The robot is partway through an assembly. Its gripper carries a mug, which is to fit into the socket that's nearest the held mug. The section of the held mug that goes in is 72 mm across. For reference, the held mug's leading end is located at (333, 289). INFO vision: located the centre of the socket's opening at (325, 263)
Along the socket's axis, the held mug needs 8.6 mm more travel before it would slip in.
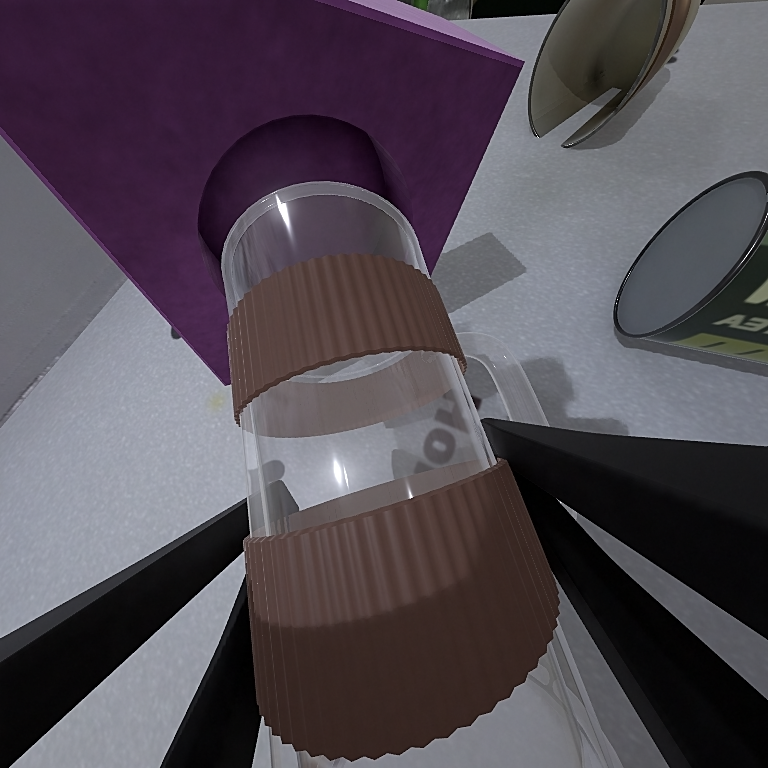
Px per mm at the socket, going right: 2.6
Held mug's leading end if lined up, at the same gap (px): (333, 277)
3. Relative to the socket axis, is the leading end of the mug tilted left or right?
Right
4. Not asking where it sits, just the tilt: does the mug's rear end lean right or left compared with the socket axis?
Left
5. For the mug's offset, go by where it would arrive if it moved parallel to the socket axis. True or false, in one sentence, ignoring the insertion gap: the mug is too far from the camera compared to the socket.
True, it is too far from the camera.
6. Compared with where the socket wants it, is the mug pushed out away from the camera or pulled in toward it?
Pushed out
